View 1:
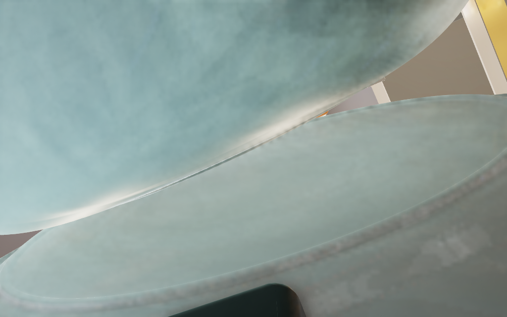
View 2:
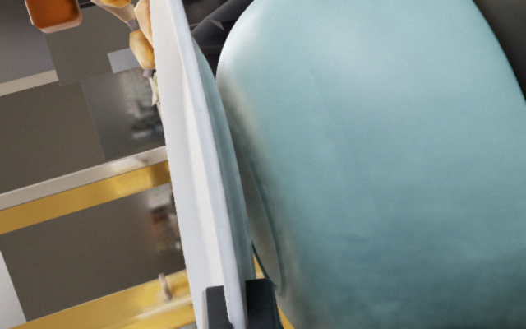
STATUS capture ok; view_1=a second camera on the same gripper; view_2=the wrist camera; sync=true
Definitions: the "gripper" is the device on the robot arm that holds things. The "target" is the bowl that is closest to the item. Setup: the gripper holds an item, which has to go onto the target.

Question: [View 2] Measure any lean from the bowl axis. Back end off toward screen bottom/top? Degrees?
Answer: Toward screen top, 8°
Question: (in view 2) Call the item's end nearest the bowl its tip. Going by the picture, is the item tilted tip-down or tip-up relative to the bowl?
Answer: tip-down
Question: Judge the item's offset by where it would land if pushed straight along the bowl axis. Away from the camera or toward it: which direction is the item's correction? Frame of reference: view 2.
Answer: Toward the camera.
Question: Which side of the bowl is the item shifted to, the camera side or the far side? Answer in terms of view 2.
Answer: The far side, 4.1 mm.
